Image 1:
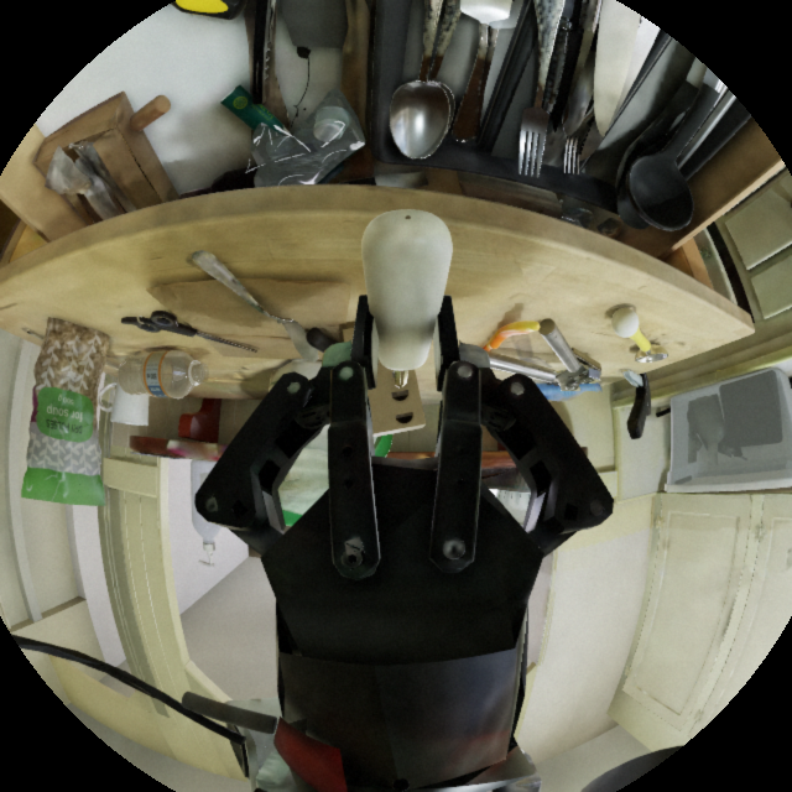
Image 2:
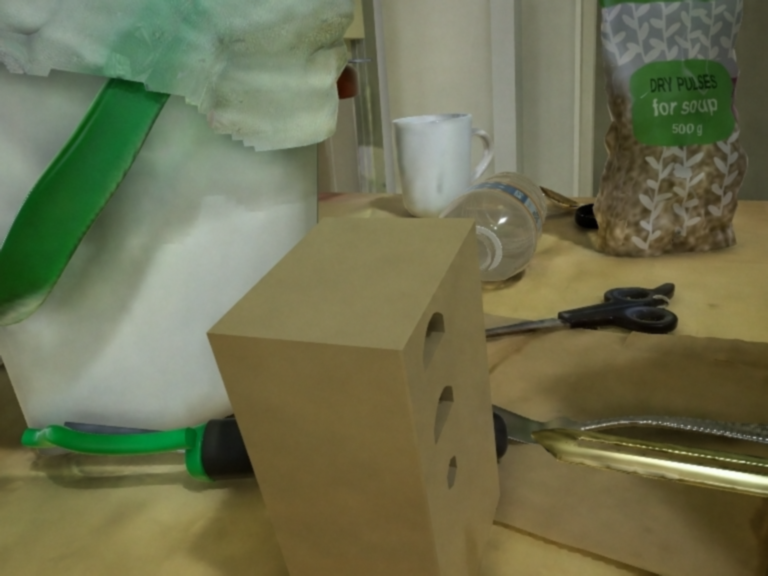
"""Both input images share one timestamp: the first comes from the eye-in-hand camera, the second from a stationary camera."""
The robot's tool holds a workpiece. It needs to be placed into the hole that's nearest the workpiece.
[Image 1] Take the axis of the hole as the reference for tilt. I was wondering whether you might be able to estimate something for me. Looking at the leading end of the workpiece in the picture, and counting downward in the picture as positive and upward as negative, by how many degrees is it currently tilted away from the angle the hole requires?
+3.7°
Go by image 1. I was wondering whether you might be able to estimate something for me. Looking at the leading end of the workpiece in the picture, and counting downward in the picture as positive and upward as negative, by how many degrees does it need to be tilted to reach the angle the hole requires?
-3.7°
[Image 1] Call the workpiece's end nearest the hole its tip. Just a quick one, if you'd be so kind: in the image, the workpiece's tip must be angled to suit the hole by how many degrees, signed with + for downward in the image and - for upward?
-3.7°
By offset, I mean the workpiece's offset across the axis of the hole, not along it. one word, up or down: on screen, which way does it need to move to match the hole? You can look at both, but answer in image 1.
down
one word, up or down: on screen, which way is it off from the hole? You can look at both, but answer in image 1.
up
